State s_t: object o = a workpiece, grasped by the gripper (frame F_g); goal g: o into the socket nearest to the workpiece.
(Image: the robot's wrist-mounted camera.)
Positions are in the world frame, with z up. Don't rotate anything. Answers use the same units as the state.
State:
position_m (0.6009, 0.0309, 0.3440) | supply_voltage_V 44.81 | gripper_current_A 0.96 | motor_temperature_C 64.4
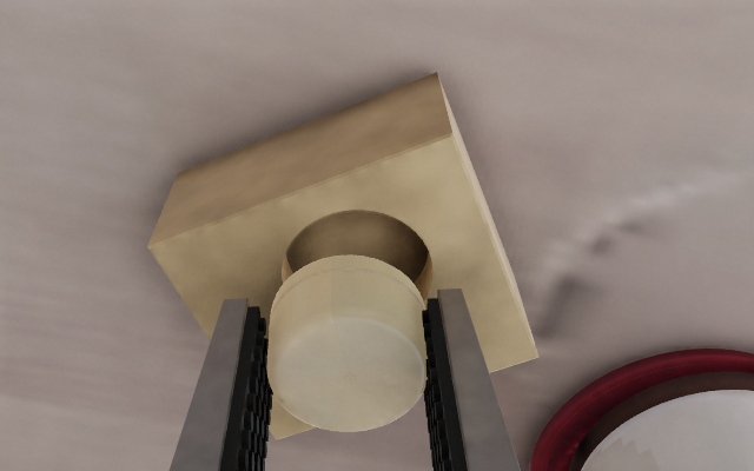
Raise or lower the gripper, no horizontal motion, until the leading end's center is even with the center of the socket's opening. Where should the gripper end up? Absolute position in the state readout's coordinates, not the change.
(0.6009, 0.0309, 0.3330)
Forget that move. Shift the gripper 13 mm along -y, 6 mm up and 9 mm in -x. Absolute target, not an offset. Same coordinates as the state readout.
(0.5919, 0.0179, 0.3500)
